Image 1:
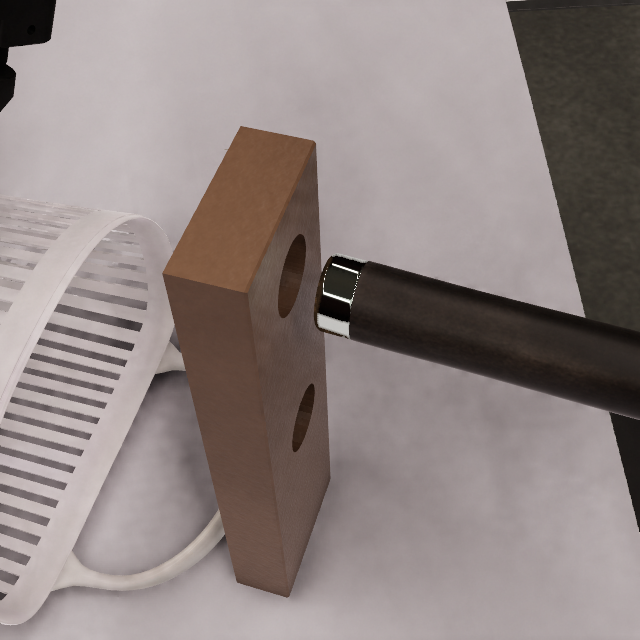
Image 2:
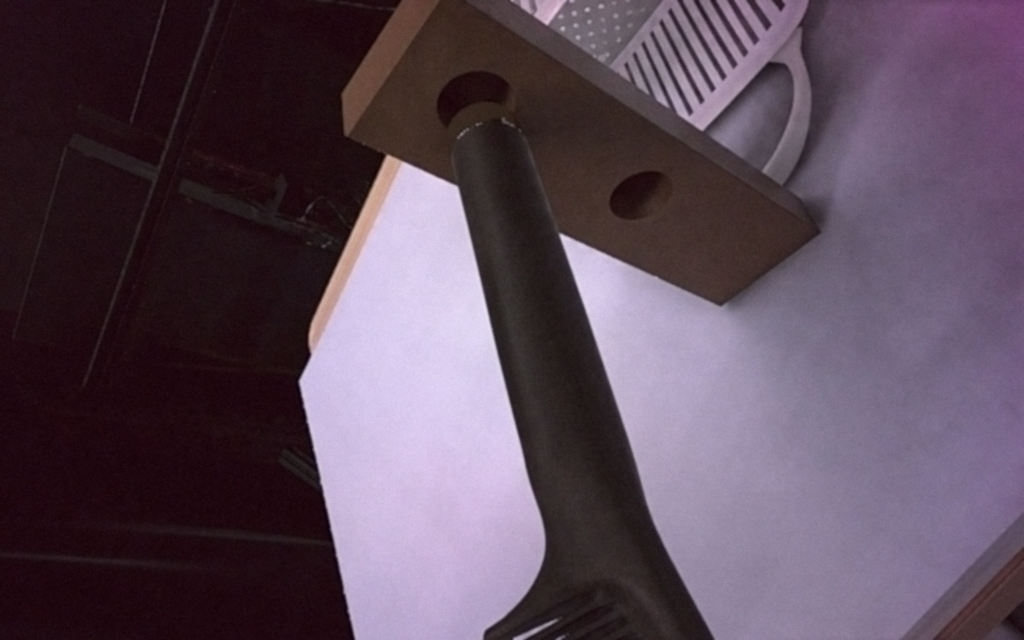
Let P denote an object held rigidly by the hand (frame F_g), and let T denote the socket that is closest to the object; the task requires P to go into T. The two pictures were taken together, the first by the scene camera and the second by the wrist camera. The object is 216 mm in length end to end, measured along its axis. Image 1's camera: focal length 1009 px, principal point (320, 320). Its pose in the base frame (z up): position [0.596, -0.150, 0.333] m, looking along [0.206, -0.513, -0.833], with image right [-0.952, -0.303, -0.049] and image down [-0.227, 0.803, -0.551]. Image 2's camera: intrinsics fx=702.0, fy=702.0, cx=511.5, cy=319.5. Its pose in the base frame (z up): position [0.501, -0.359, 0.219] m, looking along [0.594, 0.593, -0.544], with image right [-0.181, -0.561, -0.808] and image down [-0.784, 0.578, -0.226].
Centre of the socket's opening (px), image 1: (292, 276)
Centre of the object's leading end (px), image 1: (323, 290)
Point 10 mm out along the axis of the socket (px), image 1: (332, 285)
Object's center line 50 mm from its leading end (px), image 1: (535, 342)
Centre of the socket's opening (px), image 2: (476, 105)
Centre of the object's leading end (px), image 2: (483, 130)
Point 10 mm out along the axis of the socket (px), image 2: (482, 130)
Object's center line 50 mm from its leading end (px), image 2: (522, 280)
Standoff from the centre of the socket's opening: 8 mm
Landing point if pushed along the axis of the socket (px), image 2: (478, 111)
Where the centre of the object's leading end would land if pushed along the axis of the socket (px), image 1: (291, 283)
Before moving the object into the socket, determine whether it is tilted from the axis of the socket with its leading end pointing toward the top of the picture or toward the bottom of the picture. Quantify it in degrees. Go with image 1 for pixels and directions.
Up, 1°
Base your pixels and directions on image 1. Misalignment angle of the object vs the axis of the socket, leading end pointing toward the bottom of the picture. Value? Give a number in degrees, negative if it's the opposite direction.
-1
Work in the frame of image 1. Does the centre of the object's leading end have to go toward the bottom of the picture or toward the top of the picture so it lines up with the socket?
Up
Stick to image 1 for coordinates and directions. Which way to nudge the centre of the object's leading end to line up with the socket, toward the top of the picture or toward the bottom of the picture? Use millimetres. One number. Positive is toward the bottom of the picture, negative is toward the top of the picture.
-2
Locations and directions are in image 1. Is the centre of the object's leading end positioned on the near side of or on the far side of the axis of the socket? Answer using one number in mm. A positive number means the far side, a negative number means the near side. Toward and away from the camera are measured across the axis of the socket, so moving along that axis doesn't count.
0
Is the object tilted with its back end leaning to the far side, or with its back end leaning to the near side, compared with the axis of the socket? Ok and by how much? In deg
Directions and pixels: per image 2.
Far side, 1°
